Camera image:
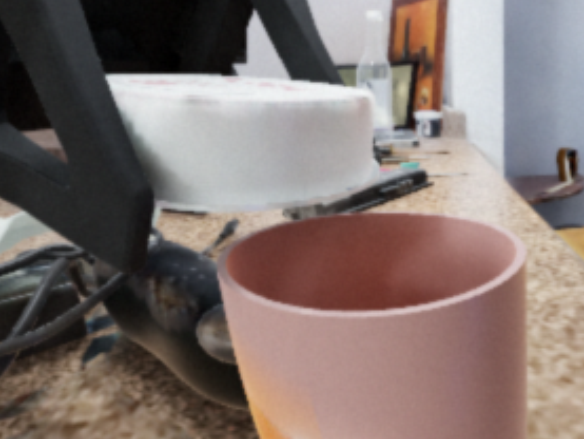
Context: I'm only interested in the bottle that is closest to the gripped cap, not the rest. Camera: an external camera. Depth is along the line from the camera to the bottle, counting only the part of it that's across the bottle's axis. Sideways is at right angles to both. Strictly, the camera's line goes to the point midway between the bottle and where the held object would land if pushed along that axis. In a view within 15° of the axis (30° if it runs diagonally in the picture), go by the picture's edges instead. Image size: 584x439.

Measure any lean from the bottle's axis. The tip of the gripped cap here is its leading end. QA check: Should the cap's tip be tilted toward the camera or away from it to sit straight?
The tip should be tilted 4° toward the camera.

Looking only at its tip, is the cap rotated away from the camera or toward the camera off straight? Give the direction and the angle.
Away from the camera, 4°

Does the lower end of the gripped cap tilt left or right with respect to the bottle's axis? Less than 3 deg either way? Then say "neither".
Left

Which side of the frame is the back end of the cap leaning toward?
Right

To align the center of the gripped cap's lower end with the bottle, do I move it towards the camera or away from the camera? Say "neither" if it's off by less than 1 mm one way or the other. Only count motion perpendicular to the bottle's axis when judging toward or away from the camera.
Towards

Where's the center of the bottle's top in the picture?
(370,248)

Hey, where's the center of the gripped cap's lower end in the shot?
(227,162)

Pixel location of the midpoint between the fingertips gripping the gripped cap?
(276,195)

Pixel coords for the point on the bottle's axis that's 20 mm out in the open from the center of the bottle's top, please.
(363,124)

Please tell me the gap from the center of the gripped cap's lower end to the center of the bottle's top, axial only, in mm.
12.2

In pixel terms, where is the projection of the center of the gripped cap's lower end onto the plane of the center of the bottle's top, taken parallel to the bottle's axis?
(233,226)

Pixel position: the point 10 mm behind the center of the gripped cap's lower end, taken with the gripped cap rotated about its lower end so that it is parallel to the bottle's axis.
(225,108)
